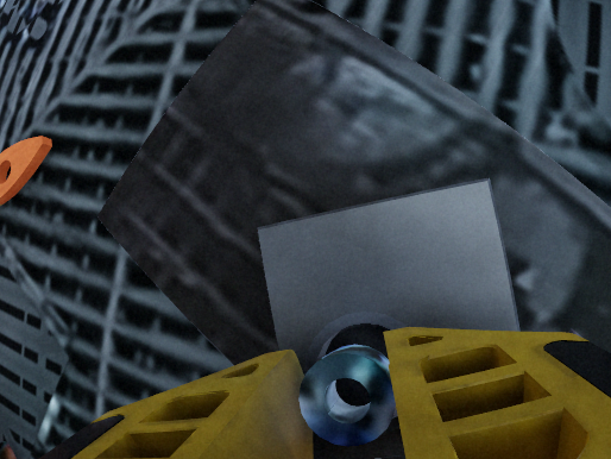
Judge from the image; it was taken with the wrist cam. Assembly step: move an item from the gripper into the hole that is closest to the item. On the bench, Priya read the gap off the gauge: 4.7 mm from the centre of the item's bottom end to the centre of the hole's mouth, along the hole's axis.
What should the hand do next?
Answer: It's lined up and straight, so guide it straight in.
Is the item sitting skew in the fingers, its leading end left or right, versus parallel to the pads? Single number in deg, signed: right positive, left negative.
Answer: 3
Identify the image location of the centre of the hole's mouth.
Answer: [366, 375]
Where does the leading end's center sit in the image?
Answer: [356, 385]
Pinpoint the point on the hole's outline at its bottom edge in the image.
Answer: [366, 424]
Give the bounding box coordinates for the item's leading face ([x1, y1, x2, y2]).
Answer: [315, 344, 399, 425]
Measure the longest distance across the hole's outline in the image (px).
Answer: 104 px
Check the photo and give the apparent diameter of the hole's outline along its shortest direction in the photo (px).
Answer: 99 px
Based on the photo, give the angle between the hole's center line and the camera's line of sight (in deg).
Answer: 16°
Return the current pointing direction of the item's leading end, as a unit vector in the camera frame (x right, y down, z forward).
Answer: [0.13, 0.07, 0.99]
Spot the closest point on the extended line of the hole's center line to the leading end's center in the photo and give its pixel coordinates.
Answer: [362, 380]
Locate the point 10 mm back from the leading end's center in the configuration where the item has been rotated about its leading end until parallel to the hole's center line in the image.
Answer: [347, 398]
